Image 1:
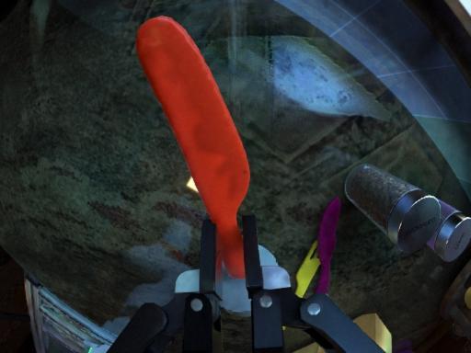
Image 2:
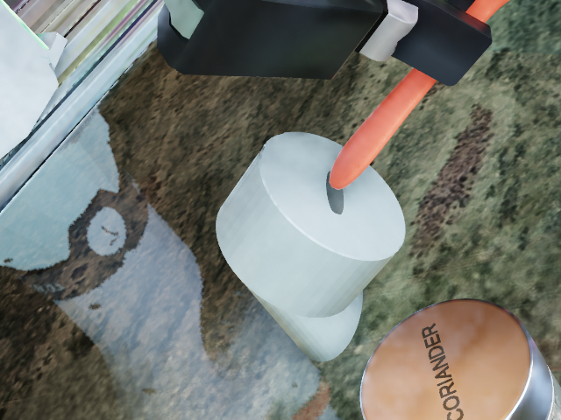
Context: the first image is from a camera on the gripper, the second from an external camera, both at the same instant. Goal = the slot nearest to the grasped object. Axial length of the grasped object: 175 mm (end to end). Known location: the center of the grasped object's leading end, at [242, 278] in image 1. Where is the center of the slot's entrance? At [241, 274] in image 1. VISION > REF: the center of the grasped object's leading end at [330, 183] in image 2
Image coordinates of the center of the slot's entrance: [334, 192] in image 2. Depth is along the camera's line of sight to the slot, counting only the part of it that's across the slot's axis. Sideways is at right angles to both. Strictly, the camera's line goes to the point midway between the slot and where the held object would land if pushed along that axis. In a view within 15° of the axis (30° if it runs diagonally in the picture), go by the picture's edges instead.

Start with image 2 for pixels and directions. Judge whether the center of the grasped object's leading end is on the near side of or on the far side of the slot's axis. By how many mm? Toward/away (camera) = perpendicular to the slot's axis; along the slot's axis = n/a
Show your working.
Image 2: leading end at [330, 183], slot at [334, 192]
Image 1: leading end at [242, 278], slot at [241, 274]
Let g be the gap along the axis, d the offset away from image 2's camera, and s the offset to the right in image 2
s ≈ -3.3 mm
In image 2 it looks 1.7 mm out along the axis: 0.83 g + 0.55 d = 1.7
In image 1 it looks 0.2 mm across the axis (right is positive): -0.74 d + 0.67 s = 0.2
Solving: g = 4.2 mm, d = -3.3 mm
So: Near side, 3.3 mm

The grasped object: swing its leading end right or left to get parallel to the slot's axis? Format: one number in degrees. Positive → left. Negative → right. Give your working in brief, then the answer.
Leading end at [330, 183]
50 mm back along its center line: [413, 88]
If it were straight, that would be at [407, 84]
The difference has a component of 6.6 px right
At about 2.99 px/mm, that's 6.6 / 2.99 = 2.2 mm
Its tail end leans asin(2.2 / 50) = 3° that way, so its leading end points left
So: -3
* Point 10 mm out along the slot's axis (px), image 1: [239, 271]
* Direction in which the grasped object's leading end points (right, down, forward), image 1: [0.13, 0.70, 0.71]
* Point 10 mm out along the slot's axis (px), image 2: [349, 174]
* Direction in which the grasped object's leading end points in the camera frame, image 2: [-0.52, 0.62, 0.59]
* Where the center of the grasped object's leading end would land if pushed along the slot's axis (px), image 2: [324, 190]
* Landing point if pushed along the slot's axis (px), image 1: [243, 279]
